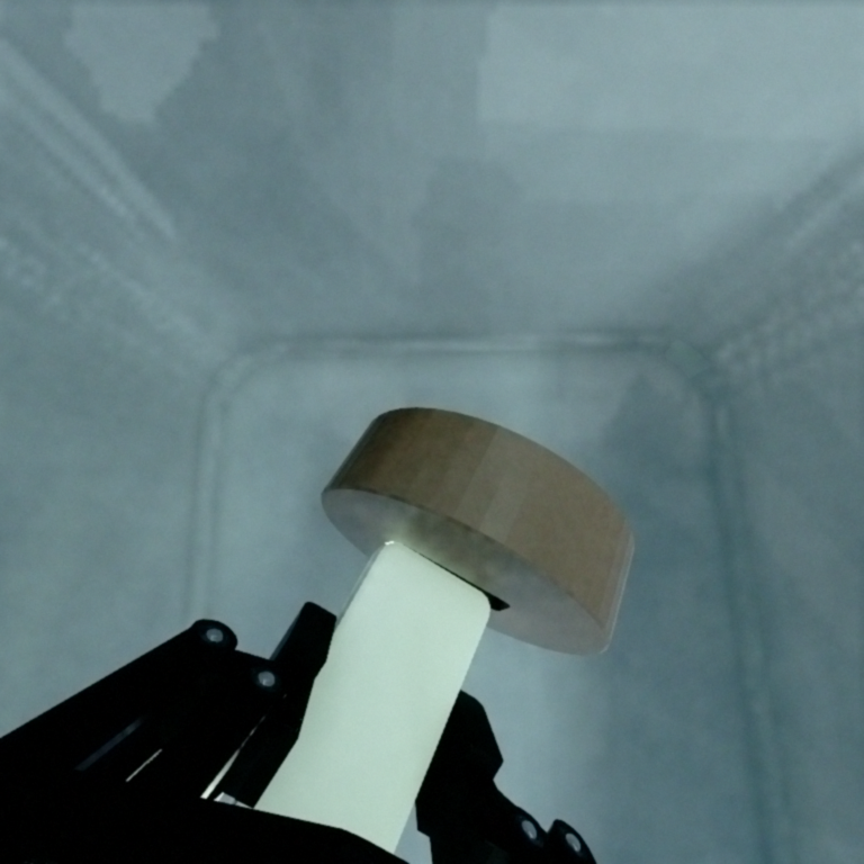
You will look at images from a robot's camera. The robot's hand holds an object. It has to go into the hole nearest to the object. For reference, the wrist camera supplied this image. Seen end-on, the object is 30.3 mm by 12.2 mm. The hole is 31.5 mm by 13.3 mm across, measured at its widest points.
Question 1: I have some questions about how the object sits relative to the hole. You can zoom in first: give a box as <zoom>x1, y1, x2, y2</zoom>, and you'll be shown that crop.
<zoom>220, 384, 700, 864</zoom>
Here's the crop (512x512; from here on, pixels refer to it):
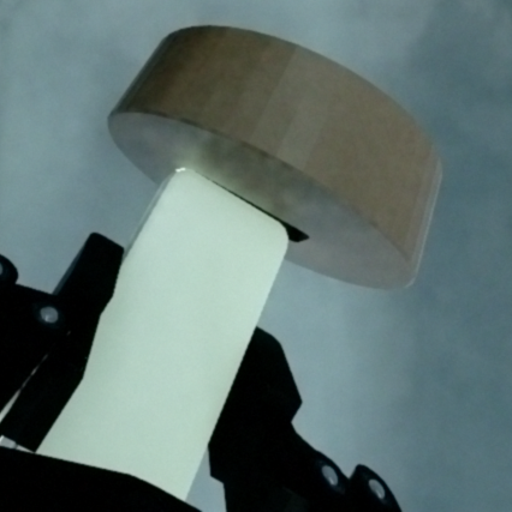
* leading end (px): (230, 198)
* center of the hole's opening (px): (244, 206)
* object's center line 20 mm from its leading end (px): (188, 285)
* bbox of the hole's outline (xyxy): [184, 167, 312, 243]
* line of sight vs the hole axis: 77°
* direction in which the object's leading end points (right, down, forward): [0.45, -0.76, 0.47]
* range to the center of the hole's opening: 11.5 cm
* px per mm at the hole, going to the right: 4.3
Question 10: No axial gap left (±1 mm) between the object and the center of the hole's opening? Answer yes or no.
yes
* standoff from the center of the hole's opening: 0.8 mm
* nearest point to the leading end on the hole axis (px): (242, 210)
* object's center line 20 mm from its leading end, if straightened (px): (187, 284)
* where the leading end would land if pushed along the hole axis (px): (232, 194)
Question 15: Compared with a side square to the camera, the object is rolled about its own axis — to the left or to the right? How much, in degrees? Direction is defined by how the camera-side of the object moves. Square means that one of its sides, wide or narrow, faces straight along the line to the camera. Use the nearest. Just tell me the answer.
12° right
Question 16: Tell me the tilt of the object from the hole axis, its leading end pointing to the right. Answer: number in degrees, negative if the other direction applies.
0
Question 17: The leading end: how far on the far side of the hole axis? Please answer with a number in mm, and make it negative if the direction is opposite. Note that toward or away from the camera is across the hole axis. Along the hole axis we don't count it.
-5.0
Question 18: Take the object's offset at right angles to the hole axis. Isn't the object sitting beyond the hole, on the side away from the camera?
No
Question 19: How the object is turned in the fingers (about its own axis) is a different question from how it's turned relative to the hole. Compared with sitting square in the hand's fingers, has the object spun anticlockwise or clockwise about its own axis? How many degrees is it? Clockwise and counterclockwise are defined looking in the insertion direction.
3° anticlockwise
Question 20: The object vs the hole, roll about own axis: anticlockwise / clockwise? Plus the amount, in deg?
8° clockwise
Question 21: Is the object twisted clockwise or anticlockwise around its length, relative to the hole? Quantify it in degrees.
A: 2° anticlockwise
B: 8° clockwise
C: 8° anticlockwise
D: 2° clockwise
B
